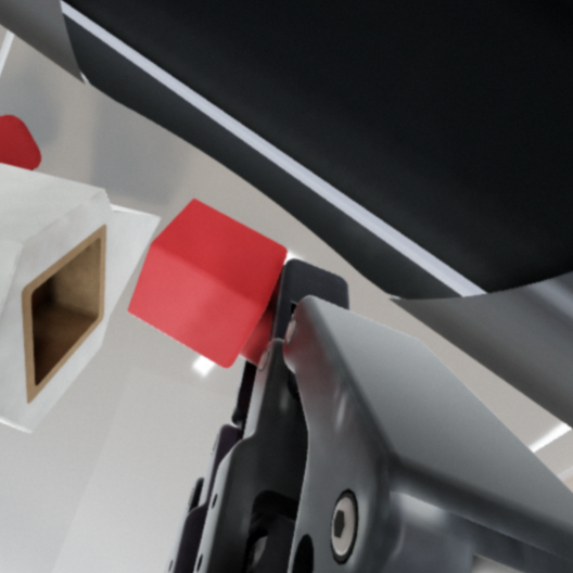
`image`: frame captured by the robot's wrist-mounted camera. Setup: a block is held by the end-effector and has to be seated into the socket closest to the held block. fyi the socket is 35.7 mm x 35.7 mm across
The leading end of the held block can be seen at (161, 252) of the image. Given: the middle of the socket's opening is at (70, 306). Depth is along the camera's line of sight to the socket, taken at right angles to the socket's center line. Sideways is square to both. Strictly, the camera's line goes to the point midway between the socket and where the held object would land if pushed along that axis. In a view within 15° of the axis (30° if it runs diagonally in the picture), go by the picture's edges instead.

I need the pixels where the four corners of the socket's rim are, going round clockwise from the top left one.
(30, 293), (100, 235), (99, 316), (35, 388)
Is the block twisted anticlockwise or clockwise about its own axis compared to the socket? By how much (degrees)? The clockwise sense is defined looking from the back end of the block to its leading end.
5 degrees anticlockwise
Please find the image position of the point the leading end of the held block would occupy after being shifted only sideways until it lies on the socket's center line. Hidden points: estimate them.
(135, 327)
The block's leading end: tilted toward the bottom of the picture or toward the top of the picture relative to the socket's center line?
up
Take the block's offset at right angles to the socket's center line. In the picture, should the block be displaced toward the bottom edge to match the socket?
Yes
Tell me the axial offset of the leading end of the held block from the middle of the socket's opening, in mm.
24
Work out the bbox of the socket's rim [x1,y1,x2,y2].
[30, 235, 100, 388]
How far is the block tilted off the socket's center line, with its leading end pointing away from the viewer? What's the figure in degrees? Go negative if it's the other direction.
-9
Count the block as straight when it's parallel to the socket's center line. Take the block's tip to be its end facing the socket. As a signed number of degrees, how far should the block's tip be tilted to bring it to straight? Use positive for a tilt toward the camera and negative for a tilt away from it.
-9°
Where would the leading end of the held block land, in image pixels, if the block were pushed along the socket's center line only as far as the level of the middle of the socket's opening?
(99, 235)
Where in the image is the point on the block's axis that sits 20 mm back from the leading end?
(213, 281)
